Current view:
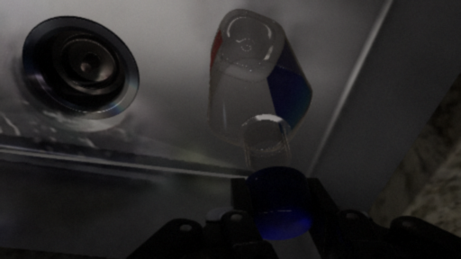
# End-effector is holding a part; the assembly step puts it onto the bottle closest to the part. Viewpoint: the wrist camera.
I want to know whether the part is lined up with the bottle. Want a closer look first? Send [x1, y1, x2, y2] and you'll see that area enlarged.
[210, 100, 350, 240]
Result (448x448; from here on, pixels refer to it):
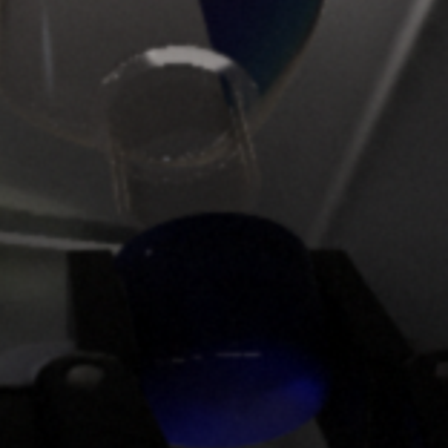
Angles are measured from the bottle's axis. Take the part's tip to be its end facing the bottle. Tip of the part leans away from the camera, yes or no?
No
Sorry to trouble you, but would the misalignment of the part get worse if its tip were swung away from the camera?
No
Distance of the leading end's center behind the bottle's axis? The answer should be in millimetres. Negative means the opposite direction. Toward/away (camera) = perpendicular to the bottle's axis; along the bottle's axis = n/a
-1.9
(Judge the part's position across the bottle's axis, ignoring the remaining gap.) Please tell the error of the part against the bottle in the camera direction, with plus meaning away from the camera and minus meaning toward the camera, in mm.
-1.9 mm
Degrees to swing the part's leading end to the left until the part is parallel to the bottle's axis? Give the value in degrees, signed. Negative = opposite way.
+3
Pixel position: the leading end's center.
[208, 274]
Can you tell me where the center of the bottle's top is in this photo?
[186, 189]
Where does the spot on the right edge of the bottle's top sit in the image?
[260, 175]
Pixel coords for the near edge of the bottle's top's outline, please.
[175, 131]
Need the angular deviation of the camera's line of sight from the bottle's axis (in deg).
41°
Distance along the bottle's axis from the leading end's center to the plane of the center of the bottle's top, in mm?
22.6 mm
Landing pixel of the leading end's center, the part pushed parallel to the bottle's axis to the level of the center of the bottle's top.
[190, 179]
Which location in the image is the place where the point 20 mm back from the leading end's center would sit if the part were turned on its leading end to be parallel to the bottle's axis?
[228, 377]
